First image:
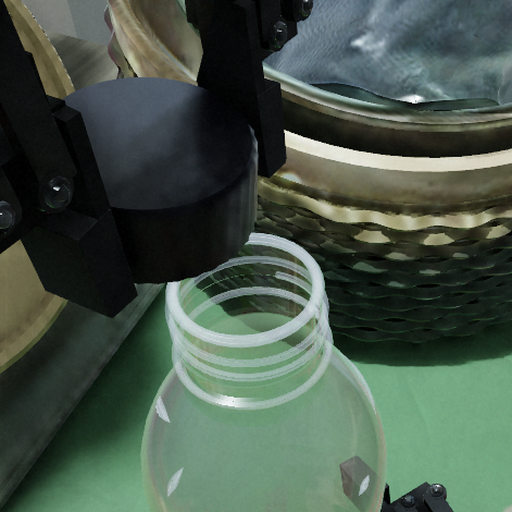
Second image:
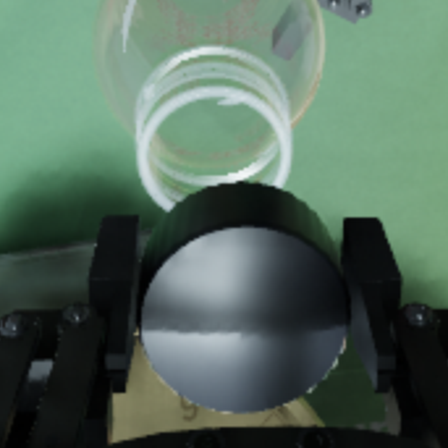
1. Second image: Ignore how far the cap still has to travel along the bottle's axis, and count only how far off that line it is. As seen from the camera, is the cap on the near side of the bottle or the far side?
far
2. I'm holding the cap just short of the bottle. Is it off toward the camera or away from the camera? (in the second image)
It's off away from the camera.
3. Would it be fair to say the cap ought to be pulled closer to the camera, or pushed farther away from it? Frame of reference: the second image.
pulled
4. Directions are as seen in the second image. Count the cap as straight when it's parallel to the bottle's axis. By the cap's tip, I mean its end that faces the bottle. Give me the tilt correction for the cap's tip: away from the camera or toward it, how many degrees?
Toward the camera, 6.1°
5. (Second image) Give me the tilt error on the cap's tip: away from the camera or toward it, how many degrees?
Away from the camera, 6.1°
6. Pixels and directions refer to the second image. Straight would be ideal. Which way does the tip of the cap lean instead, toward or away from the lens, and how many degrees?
Away from the lens, 6.1°
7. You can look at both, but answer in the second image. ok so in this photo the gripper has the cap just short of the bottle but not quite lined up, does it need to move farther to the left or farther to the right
farther to the left
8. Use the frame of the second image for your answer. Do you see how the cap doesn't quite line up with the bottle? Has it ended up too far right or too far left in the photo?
It's ended up too far right.
